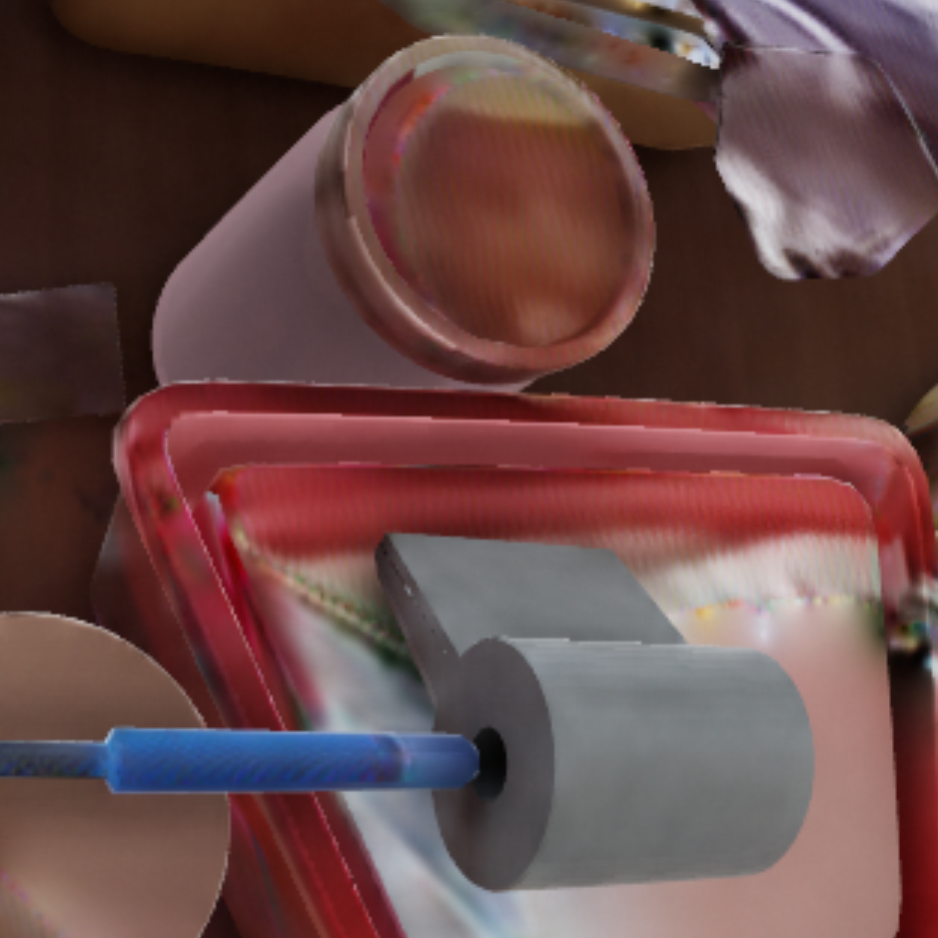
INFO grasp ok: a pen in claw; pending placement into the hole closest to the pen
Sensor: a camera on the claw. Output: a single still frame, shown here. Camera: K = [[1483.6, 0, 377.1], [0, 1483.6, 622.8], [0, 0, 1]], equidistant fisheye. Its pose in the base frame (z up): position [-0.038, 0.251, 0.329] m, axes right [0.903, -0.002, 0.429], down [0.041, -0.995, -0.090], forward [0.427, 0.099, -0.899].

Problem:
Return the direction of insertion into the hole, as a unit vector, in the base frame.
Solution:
[1.00, 0.00, 0.00]
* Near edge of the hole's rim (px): (507, 764)
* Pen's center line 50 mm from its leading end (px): (137, 760)
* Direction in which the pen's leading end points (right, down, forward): [0.91, 0.04, 0.41]
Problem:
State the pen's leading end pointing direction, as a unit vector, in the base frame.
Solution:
[1.00, 0.00, 0.02]
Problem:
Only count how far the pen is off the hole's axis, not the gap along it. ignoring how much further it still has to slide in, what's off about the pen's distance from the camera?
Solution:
it's too far
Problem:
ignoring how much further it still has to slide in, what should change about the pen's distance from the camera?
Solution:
make it closer
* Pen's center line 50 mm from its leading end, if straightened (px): (139, 760)
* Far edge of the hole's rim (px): (469, 764)
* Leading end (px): (471, 761)
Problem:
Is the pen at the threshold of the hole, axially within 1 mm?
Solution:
Yes
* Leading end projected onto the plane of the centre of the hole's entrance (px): (474, 761)
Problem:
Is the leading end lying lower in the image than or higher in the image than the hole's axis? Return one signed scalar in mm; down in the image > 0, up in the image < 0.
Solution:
0
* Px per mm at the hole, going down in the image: 7.0
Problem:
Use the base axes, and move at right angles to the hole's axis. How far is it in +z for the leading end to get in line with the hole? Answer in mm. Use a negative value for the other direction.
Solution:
4
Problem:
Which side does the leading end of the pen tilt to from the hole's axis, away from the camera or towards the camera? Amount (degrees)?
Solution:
Towards, 1°
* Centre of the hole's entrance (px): (488, 764)
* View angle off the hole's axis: 60°
